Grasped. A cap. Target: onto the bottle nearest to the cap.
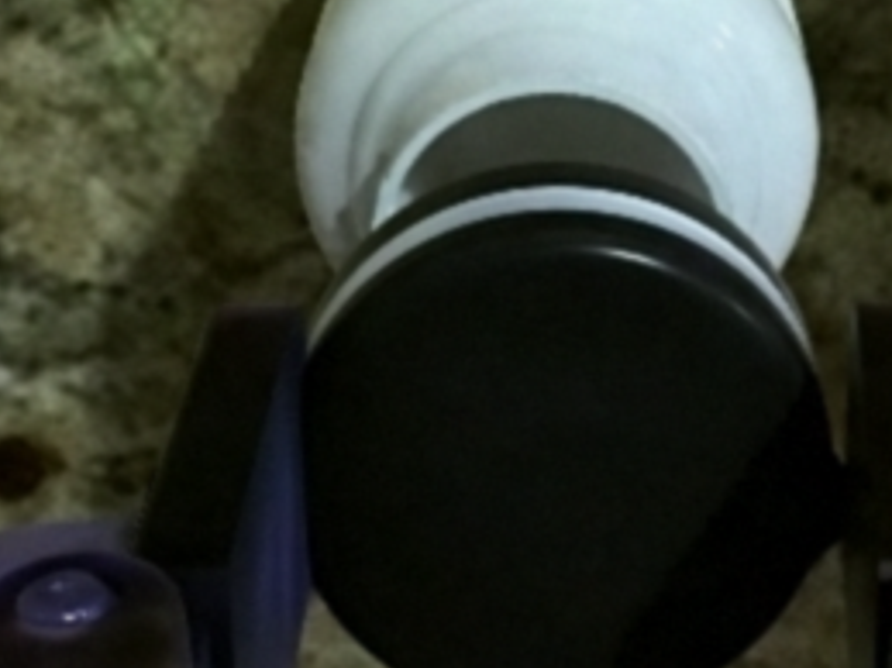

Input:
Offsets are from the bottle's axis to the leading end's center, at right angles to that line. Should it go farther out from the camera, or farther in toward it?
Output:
Farther in toward the camera, 2.3 mm.
